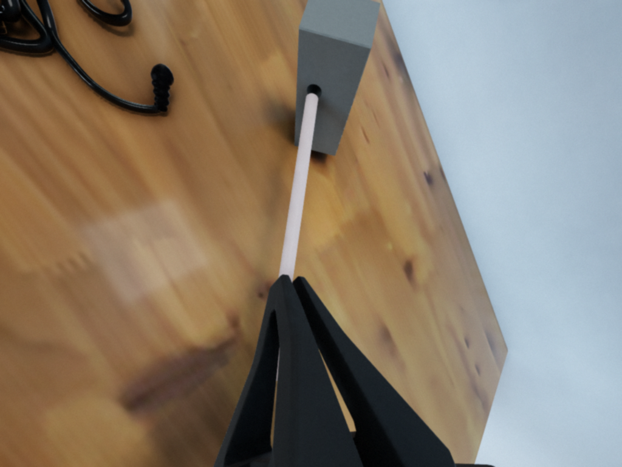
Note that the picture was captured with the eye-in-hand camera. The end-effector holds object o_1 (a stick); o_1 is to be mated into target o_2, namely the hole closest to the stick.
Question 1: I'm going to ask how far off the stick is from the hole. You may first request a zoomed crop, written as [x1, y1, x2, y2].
[270, 60, 370, 160]
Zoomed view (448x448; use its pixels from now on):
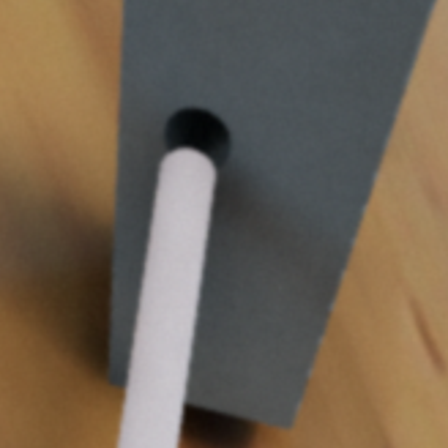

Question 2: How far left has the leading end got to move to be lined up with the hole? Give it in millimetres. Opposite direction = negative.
-0.2

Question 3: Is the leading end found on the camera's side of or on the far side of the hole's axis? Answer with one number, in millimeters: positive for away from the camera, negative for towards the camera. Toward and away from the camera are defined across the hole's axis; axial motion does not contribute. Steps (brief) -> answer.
Leading end at (188, 168), hole at (197, 140)
Gap along the axis ≈ 2.3 mm
Pushed straight in, it lands at (192, 155)
Its miss has a component of 15.6 px away from the camera
Scale that way ≈ 6.72 px/mm
Offset = 15.6 / 6.72 = 2.3 mm
Answer: 2.3

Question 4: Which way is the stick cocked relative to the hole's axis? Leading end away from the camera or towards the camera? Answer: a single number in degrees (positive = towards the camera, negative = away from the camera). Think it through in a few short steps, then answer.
If it were straight, the stick would be seen about 43° from end-on
It's seen about 48° from end-on
Its tail end leans 48 - 43 = 5° away from the camera, so its leading end points towards the camera
Answer: 5

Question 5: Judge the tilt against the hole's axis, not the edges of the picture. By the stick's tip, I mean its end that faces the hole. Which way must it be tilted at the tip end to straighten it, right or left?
right

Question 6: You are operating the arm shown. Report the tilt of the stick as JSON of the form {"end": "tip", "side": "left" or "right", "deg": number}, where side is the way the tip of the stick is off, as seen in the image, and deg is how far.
{"end": "tip", "side": "left", "deg": 6}
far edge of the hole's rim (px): (189, 169)
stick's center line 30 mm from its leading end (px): (157, 376)
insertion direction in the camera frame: [0.22, -0.93, 0.28]
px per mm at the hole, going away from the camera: 6.8
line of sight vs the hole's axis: 42°
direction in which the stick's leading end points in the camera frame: [0.13, -0.98, 0.18]
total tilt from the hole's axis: 8°
